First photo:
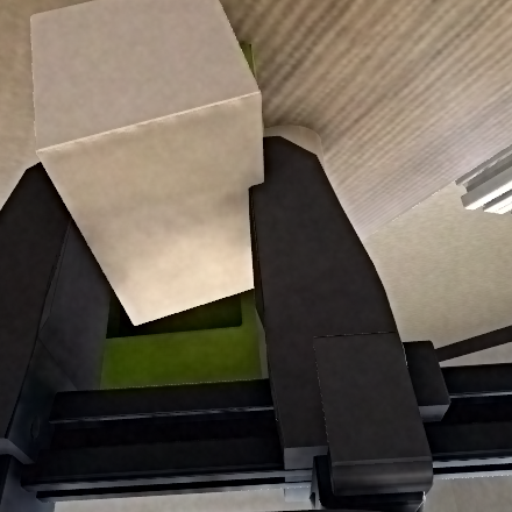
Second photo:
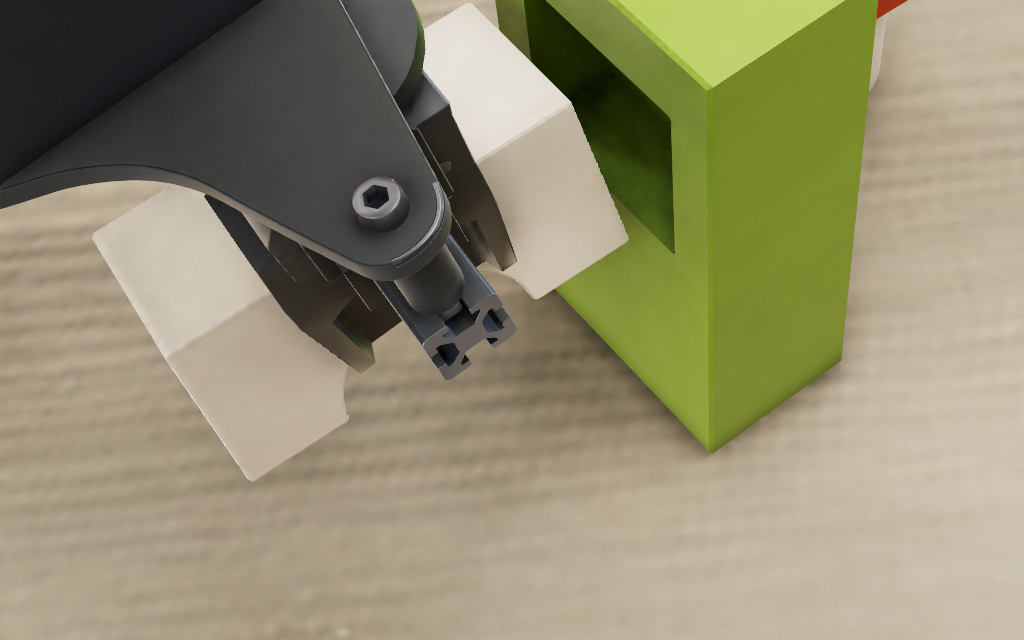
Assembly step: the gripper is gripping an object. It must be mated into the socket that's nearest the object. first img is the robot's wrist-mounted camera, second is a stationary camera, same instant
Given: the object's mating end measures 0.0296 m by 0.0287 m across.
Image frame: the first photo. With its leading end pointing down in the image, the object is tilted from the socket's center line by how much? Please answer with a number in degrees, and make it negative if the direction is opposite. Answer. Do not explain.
7
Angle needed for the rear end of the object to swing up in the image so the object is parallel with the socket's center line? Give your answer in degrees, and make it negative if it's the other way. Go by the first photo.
-7
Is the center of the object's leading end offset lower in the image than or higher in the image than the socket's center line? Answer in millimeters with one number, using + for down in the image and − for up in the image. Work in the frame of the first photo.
-1.6
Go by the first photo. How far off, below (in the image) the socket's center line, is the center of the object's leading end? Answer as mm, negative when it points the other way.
-1.6
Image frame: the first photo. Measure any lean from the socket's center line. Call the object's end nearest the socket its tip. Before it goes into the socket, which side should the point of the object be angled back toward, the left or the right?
It should be angled back toward the right.
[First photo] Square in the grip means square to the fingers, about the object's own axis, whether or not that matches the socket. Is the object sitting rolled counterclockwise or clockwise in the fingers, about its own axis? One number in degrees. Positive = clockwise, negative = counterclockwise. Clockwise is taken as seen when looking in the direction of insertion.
-14
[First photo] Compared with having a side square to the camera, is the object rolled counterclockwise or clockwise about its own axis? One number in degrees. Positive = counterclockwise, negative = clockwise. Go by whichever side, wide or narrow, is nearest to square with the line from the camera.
-1
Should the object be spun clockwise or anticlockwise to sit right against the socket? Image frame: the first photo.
clockwise
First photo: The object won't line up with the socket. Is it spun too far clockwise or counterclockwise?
It's spun 14° too far counterclockwise.
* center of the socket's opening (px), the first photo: (169, 260)
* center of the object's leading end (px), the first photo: (187, 246)
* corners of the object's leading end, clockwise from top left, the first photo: (116, 211), (231, 178), (268, 285), (134, 328)
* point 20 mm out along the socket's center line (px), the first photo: (147, 229)
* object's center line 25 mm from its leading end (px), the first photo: (171, 188)
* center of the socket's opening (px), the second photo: (599, 119)
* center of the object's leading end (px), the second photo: (552, 119)
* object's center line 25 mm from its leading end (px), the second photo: (404, 213)
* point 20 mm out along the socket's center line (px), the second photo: (484, 194)
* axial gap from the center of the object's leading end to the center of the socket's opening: 4.4 mm
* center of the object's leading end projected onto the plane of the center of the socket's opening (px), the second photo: (577, 103)
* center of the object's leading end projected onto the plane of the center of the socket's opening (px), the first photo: (191, 252)
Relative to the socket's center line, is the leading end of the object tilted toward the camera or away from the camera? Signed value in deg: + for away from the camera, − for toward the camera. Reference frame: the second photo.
-8
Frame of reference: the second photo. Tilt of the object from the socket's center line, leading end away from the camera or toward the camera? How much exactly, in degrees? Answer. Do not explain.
toward, 8°
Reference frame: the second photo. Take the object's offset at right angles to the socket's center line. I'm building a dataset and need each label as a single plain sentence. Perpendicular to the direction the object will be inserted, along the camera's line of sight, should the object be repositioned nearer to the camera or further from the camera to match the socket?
It should be repositioned nearer to the camera.
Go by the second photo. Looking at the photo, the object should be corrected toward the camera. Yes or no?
Yes
